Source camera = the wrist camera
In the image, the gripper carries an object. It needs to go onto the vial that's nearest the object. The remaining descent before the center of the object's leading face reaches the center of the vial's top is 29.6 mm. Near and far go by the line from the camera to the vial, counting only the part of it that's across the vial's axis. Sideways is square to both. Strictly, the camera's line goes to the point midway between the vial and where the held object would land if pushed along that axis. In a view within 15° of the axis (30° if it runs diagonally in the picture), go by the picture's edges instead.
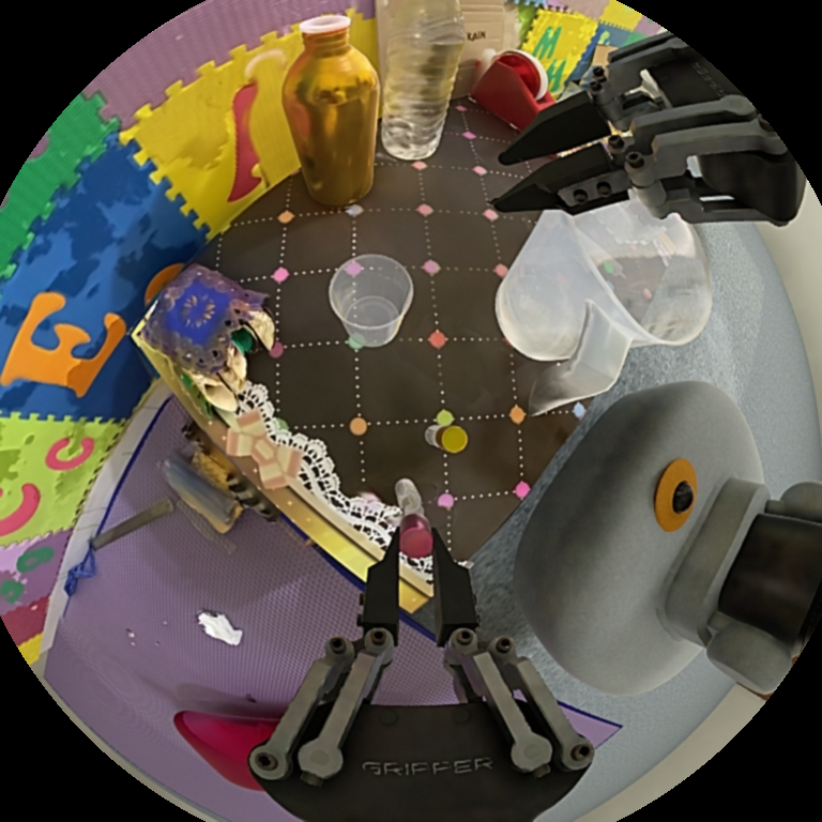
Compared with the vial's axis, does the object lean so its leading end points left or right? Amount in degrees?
right, 4 deg
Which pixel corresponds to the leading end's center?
[414, 527]
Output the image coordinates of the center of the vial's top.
[414, 512]
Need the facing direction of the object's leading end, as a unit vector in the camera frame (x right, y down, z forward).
[-0.03, 0.03, 1.00]
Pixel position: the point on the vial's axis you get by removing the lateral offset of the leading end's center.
[420, 526]
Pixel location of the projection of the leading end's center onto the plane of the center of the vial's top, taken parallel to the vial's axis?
[408, 513]
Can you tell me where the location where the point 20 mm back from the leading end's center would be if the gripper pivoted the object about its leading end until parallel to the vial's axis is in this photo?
[418, 540]
